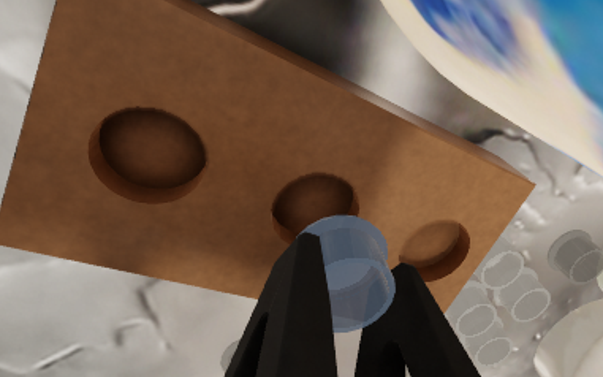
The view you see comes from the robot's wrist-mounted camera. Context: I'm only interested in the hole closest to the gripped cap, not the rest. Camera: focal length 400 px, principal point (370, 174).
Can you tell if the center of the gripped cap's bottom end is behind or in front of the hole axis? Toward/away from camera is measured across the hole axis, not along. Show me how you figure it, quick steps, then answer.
Leading end at (337, 256), hole at (316, 212)
Gap along the axis ≈ 24.9 mm
Pushed straight in, it lands at (320, 201)
Its miss has a component of 9.6 px toward the viewer
Scale that way ≈ 3.02 px/mm
Offset = 9.6 / 3.02 = 3.2 mm
Final answer: in front
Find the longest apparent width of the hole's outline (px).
89 px
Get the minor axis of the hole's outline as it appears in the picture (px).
74 px
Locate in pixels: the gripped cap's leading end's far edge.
(348, 292)
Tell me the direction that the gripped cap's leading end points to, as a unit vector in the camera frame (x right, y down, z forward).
[-0.25, -0.44, 0.87]
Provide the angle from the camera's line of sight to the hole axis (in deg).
33°
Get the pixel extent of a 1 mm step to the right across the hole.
3.6
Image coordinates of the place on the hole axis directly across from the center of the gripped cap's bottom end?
(332, 269)
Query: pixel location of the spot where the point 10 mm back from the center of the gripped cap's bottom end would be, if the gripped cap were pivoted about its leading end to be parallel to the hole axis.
(346, 286)
